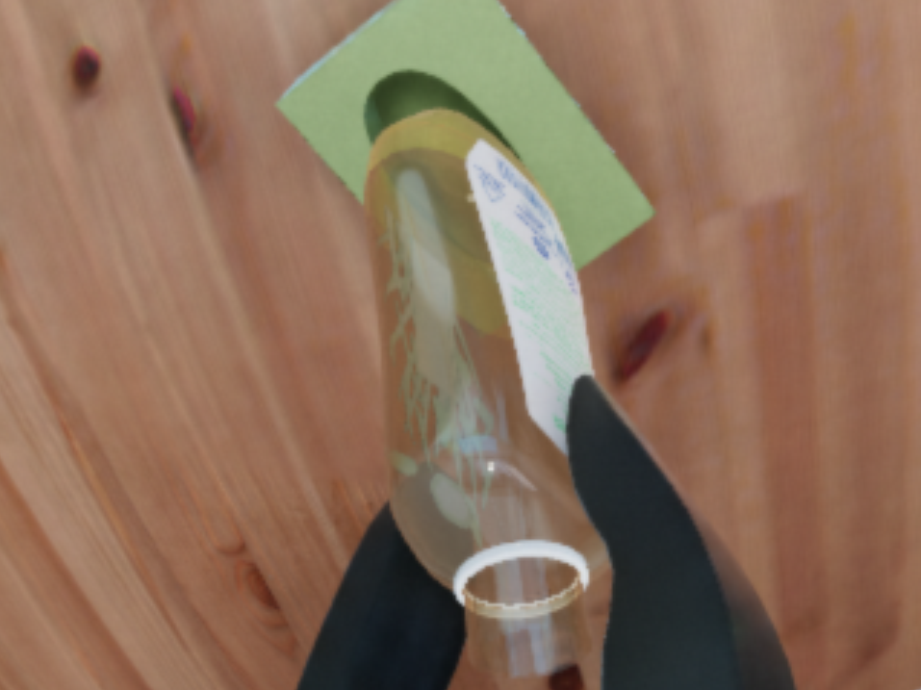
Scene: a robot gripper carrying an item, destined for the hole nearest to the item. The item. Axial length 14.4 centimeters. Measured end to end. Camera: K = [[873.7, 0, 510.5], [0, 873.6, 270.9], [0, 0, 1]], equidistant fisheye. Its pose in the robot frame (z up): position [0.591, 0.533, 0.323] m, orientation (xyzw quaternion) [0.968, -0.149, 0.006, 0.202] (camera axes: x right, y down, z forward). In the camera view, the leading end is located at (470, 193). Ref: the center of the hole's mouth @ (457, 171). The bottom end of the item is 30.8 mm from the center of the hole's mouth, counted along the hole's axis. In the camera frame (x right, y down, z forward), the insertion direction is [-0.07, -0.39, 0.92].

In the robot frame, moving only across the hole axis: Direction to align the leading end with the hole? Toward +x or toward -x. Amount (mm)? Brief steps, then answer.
Move to the right ≈ -3.8 mm, along [0.97, -0.24, 0.00]
Move away from the viewer ≈ 1.9 mm, along [-0.24, -0.97, 0.00]
x: -3.8 × 0.97 + 1.9 × -0.24 = -4.1 mm
Answer: 4.1 mm -x

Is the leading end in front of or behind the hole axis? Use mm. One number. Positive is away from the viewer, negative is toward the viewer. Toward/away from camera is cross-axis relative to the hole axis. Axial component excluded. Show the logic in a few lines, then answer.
Leading end at (470, 193), hole at (457, 171)
Gap along the axis ≈ 30.8 mm
Pushed straight in, it lands at (468, 164)
Its miss has a component of 5.6 px toward the viewer
Scale that way ≈ 2.94 px/mm
Offset = 5.6 / 2.94 = 1.9 mm
Answer: -1.9

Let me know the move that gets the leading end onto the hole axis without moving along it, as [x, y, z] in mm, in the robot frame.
[-4.1, -0.9, 0.0]

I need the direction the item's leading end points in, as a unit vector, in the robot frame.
[0.05, 0.27, -0.96]

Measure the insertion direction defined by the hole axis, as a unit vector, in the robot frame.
[0.00, 0.00, -1.00]

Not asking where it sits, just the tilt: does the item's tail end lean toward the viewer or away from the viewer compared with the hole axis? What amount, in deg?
16° away

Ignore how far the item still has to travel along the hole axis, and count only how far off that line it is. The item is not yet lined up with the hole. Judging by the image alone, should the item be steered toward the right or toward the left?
Toward the left

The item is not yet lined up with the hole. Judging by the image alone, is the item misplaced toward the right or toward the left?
Toward the right

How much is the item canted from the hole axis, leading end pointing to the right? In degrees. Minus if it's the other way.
-1
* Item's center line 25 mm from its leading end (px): (476, 244)
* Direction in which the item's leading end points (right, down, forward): [-0.10, -0.62, 0.77]
